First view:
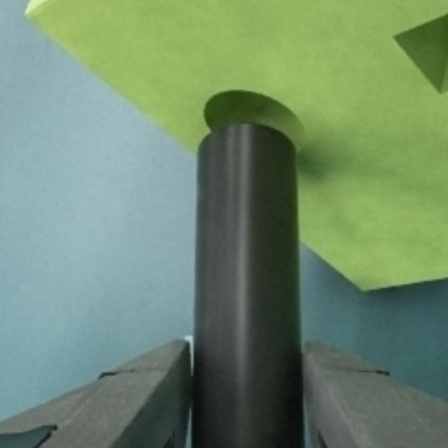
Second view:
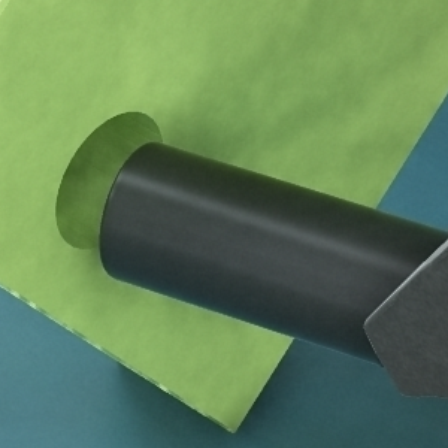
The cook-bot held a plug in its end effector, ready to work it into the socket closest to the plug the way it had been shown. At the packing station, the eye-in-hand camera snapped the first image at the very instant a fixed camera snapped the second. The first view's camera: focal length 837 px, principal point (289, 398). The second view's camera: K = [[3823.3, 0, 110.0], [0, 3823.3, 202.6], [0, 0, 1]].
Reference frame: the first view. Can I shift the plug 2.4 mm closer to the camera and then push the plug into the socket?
No. Swing the plug's rear end 15° left and 5° farther from the camera, pivoting on its leading end. Then make that move, and slide it straight in.
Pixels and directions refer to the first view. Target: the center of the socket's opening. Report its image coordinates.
(254, 126)
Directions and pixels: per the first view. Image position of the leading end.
(247, 152)
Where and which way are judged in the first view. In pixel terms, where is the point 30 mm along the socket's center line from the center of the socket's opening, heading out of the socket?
(217, 244)
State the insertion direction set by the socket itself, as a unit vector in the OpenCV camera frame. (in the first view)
[0.24, -0.92, 0.31]
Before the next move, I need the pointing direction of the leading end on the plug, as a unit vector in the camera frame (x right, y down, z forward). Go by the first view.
[-0.02, -0.94, 0.34]
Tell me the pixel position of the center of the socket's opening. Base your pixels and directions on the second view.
(109, 180)
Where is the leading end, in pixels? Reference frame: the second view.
(132, 209)
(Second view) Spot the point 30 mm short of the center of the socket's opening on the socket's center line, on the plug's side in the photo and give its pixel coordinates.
(252, 264)
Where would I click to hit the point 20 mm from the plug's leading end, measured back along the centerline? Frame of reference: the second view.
(247, 245)
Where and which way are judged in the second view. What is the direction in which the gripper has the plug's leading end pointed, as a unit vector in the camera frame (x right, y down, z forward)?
[-0.87, -0.28, 0.41]
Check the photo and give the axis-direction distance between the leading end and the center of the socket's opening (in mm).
5.3
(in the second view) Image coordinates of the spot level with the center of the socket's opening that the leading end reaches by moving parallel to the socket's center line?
(107, 194)
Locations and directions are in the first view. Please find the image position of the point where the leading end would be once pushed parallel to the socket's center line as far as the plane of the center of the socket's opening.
(253, 133)
